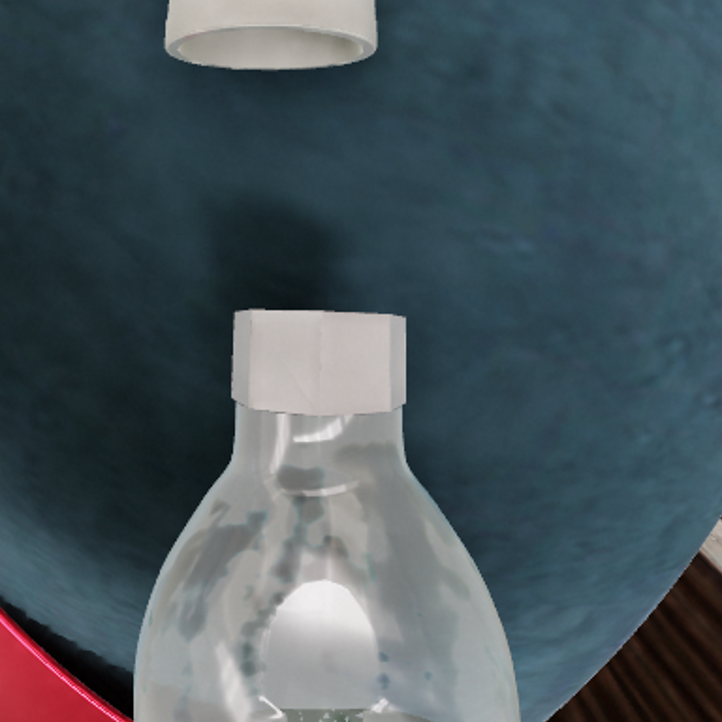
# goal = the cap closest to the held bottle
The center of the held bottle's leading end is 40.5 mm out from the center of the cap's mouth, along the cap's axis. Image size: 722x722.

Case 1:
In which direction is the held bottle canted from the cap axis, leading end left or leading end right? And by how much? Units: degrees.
5 degrees right
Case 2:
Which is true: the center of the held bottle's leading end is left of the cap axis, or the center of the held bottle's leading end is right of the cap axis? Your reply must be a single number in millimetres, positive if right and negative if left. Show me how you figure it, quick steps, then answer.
Leading end at (320,315), cap at (270,52)
Gap along the axis ≈ 40.5 mm
Pushed straight in, it lands at (315,51)
Its miss has a component of 44.5 px right
Scale that way ≈ 6.59 px/mm
Offset = 44.5 / 6.59 = 6.8 mm
So: 6.8
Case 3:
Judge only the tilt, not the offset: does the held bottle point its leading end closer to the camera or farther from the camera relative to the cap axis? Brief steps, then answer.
Leading end at (320,315)
50 mm back along its center line: (321,604)
If it were straight, that would be at (335,544)
The difference has a component of 70.5 px closer to the camera
At about 3.83 px/mm, that's 70.5 / 3.83 = 18.4 mm
Its back end leans asin(18.4 / 50) = 22° that way, so its leading end points farther from the camera
So: Farther
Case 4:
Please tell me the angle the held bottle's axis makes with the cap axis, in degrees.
22
